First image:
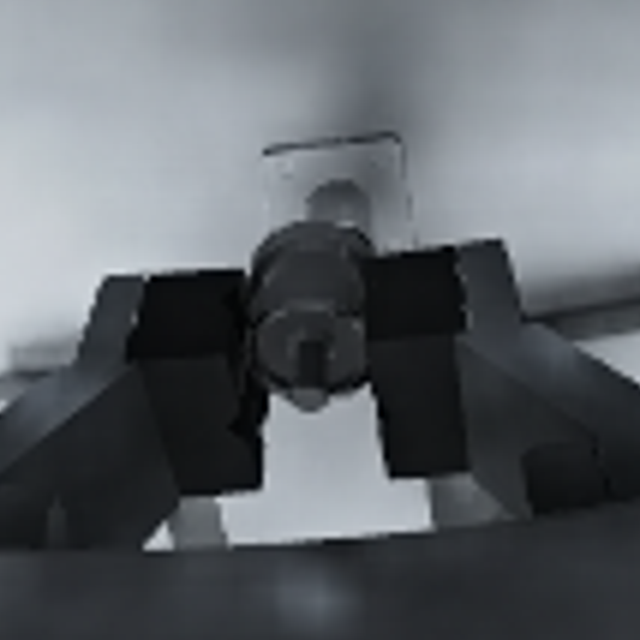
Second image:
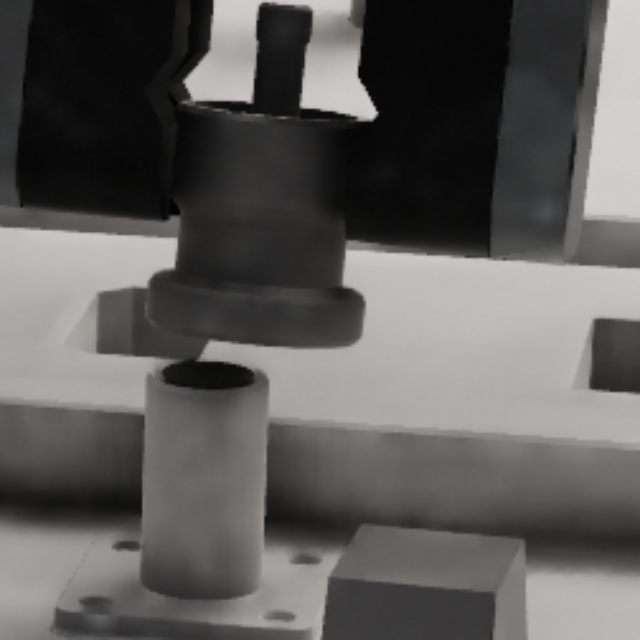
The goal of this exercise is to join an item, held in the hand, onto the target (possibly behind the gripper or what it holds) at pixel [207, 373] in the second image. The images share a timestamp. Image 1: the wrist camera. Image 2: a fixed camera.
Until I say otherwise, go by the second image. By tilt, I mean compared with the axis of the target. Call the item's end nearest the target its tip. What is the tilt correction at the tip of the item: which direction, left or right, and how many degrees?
Right, 4°
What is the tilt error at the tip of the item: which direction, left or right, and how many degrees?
Left, 4°
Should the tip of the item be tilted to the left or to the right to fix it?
The tip should be tilted to the right.
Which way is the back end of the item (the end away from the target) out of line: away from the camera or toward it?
Away from the camera
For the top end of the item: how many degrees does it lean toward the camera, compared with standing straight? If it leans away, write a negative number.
-9°
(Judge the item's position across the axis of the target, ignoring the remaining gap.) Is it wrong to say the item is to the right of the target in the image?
No
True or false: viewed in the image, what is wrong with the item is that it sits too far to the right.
True
